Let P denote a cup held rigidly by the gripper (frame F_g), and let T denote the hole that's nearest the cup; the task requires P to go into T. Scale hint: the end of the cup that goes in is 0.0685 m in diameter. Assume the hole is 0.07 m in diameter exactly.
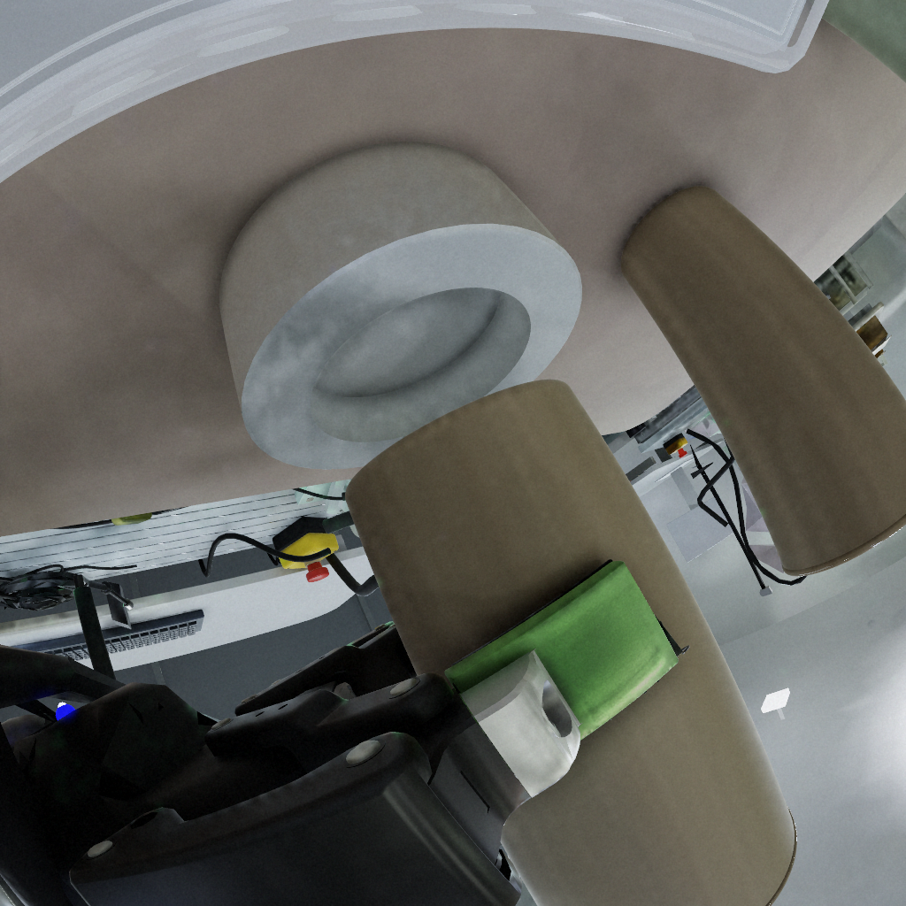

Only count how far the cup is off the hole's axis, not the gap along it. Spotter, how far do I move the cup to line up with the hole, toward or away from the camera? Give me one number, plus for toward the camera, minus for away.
-2.8 mm
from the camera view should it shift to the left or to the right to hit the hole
to the right
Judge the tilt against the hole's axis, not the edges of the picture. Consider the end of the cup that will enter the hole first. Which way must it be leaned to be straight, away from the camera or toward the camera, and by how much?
Away from the camera, 10°
